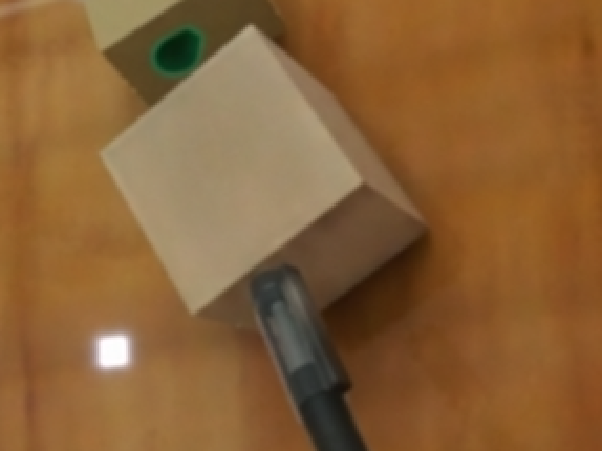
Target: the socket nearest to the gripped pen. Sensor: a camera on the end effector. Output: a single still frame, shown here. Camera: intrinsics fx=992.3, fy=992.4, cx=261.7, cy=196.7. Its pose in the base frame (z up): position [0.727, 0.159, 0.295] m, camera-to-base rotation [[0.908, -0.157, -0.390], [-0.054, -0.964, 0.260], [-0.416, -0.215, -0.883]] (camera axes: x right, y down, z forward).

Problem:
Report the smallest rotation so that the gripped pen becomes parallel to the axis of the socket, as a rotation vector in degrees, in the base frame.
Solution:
[2, 0, -2]
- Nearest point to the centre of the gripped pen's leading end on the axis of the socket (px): (271, 279)
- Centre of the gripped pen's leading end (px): (271, 280)
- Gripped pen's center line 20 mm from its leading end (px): (297, 337)
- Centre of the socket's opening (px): (179, 51)
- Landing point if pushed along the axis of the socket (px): (179, 52)
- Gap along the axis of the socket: 101.6 mm
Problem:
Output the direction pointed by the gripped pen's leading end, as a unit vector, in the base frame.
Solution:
[-0.45, 0.81, -0.37]
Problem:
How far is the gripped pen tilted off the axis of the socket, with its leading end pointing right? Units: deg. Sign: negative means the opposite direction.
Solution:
-1
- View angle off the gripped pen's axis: 49 degrees
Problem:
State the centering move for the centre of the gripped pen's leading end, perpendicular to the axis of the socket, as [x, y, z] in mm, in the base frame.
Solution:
[0.0, 0.2, 0.4]
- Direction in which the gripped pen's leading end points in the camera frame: [-0.30, -0.63, 0.72]
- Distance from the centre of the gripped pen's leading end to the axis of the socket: 0.4 mm
